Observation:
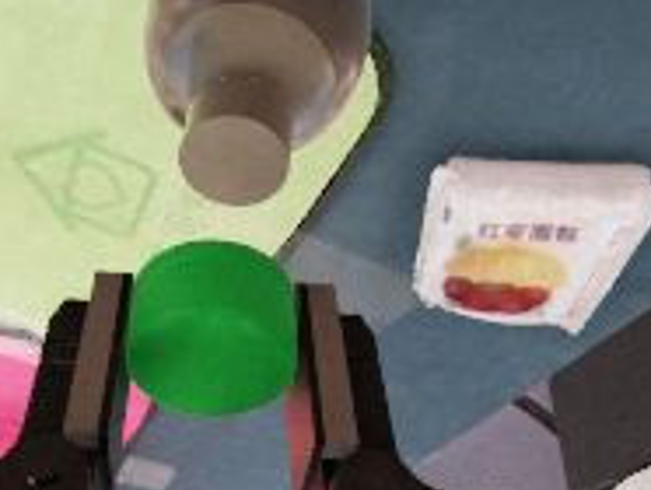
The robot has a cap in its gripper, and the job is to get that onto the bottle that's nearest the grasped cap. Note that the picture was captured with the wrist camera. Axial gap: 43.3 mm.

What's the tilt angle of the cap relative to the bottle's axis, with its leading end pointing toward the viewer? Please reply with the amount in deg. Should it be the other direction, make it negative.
-4
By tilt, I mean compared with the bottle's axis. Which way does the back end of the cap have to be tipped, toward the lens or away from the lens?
Away from the lens
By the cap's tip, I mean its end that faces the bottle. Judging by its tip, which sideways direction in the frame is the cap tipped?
Left
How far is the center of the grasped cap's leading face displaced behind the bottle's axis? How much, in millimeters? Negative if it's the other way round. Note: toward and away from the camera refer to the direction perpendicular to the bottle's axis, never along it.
-3
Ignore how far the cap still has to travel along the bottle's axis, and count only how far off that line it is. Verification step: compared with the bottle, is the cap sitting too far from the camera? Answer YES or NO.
NO
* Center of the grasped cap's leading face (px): [213, 298]
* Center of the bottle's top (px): [233, 164]
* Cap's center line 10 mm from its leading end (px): [212, 338]
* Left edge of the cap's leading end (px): [131, 290]
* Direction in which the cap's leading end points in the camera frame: [0.01, -0.74, 0.67]
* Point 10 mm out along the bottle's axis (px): [228, 193]
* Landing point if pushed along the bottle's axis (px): [238, 154]
